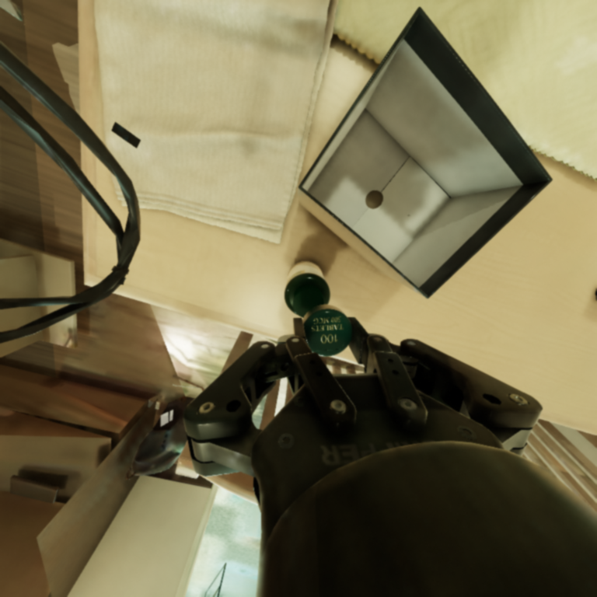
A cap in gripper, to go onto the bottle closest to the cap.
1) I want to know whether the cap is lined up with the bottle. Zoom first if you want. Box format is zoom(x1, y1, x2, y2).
zoom(270, 260, 380, 370)
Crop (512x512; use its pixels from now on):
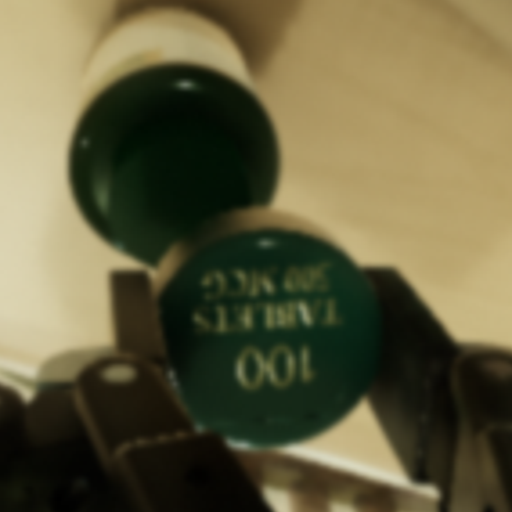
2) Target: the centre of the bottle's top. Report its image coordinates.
[179, 207]
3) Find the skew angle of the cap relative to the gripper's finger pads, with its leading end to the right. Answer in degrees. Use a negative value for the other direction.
+2
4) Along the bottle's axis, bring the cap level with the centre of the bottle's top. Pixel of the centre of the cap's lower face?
[236, 239]
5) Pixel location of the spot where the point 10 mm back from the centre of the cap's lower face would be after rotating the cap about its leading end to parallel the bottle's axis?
[261, 339]
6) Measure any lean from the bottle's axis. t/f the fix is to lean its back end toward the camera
false
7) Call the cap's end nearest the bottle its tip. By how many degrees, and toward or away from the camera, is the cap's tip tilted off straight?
6 degrees, away from the camera.
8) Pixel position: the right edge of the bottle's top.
[252, 193]
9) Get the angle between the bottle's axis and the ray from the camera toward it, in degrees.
22
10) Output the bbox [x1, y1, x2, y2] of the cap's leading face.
[146, 207, 362, 409]
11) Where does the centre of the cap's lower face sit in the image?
[254, 311]
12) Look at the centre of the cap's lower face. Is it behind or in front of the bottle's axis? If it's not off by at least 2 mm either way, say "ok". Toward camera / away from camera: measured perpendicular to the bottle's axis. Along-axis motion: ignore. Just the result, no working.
behind
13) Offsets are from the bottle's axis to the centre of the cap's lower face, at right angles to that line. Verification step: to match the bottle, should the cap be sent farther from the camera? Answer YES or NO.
NO
